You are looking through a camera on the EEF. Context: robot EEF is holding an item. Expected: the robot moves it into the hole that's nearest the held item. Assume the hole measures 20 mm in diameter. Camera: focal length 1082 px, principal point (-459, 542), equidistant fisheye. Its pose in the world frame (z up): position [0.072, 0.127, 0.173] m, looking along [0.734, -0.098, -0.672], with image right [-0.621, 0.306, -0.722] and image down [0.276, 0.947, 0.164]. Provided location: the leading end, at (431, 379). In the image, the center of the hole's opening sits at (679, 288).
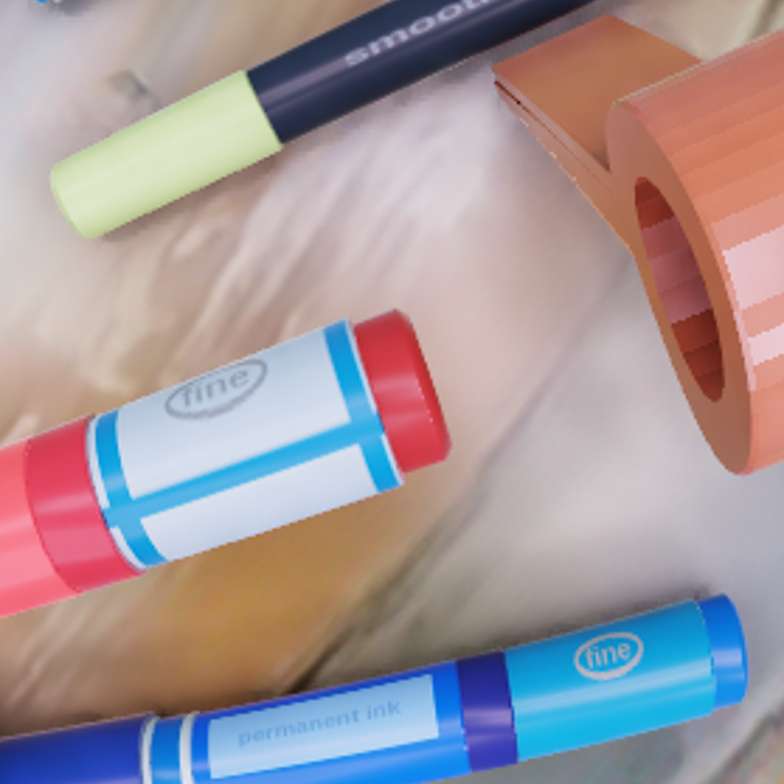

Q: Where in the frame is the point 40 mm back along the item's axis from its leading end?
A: (59, 513)
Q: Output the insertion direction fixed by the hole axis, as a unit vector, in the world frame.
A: [-1.00, 0.00, 0.00]
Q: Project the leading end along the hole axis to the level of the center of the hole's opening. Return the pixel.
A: (685, 279)
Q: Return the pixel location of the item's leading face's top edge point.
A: (404, 303)
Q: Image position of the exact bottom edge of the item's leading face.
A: (456, 456)
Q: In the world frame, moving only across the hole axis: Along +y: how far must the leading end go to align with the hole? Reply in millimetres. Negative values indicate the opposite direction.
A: 1
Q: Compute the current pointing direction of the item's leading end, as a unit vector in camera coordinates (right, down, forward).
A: [0.62, -0.28, -0.73]
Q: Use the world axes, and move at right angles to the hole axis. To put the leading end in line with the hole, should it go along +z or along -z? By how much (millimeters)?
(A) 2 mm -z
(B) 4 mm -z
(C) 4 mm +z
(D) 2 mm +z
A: B
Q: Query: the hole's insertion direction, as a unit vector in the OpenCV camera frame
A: [0.62, -0.28, -0.73]
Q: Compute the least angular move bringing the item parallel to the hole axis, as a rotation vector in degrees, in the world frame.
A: [0, 0, 0]
